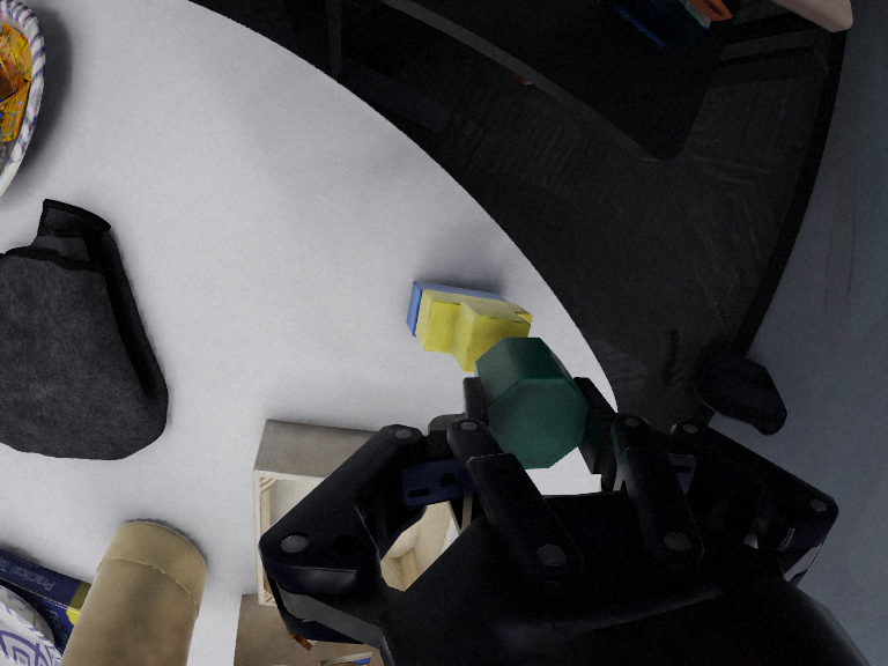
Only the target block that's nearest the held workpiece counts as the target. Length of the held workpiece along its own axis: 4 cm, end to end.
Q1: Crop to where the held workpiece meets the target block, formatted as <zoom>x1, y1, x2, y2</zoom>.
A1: <zoom>410, 250, 640, 480</zoom>
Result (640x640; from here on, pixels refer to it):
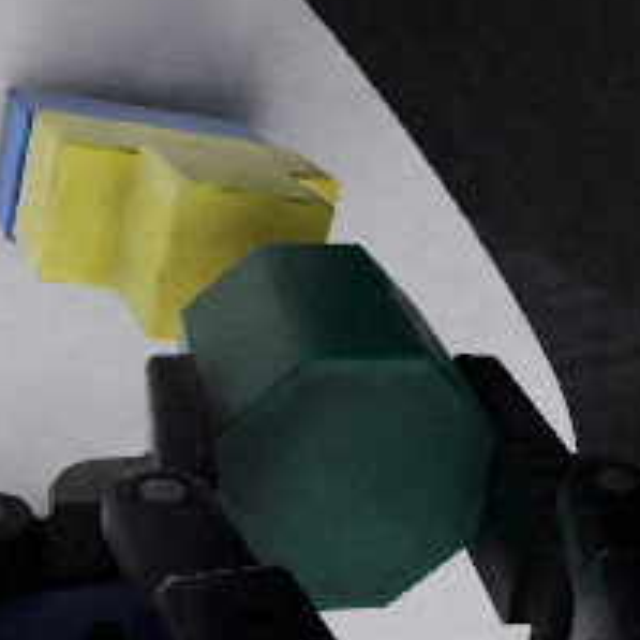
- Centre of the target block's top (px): (241, 273)
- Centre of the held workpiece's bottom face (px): (296, 355)
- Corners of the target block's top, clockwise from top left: (181, 179), (340, 205), (297, 359), (141, 341)
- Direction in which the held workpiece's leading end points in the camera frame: [-0.02, -0.33, 0.94]
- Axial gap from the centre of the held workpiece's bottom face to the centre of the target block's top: 32.5 mm
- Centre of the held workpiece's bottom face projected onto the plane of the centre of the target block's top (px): (228, 282)
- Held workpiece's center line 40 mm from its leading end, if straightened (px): (411, 481)
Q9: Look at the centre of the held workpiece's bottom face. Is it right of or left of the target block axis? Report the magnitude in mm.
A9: Left, 2.5 mm
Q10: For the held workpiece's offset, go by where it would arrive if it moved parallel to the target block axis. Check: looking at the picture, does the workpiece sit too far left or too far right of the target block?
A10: Too far left
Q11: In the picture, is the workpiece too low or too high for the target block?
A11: It's too low in the picture.
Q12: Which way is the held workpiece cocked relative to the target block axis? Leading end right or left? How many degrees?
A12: Right, 12 degrees
